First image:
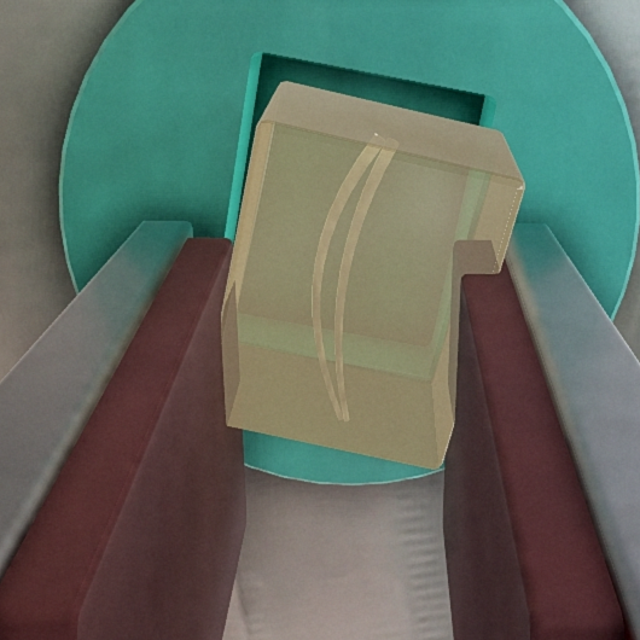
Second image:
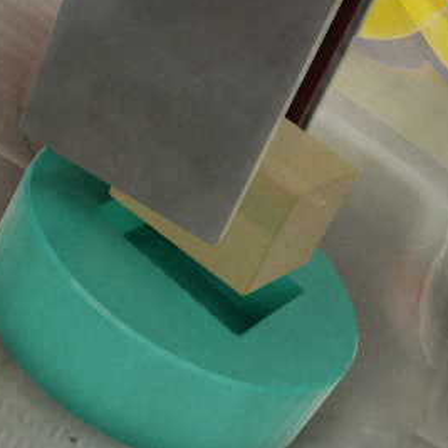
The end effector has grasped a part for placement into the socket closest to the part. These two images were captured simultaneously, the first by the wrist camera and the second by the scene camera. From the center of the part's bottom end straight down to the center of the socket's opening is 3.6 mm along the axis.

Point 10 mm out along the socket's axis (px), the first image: (344, 251)
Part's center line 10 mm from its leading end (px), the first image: (357, 286)
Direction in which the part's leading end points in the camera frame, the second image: [-0.44, 0.73, 0.52]
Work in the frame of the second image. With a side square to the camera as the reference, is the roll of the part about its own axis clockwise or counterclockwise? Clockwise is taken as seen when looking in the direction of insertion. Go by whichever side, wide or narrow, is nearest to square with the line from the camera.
Clockwise
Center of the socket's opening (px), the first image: (348, 222)
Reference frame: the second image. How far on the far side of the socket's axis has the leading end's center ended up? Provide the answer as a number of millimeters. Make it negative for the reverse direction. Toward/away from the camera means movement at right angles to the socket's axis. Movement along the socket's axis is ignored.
-1.0
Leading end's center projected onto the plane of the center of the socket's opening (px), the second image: (196, 252)
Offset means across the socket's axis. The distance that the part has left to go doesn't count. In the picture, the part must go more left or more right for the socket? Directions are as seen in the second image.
More right
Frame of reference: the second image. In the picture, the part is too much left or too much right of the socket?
Too much left
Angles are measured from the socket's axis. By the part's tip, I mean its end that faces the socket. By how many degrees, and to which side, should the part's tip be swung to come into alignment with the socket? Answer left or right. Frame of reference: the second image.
5.6 degrees, left
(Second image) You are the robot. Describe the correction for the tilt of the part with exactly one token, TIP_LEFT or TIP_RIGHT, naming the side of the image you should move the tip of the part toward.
TIP_LEFT
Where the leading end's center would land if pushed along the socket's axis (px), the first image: (361, 229)
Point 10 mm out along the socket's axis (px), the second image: (243, 189)
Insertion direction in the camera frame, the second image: [-0.52, 0.67, 0.53]
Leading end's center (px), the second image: (210, 230)
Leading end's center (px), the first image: (360, 239)
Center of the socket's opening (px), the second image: (203, 251)
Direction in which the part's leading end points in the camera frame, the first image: [0.03, -0.40, 0.91]
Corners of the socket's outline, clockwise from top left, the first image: (252, 50), (498, 97), (435, 379), (209, 338)
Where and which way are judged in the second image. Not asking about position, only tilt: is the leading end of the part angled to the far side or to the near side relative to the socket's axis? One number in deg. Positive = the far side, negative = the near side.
-1.2
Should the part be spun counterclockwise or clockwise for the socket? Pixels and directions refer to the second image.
Counterclockwise
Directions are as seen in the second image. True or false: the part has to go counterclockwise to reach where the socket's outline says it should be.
True.
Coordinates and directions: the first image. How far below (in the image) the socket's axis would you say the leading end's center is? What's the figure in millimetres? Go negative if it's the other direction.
0.6
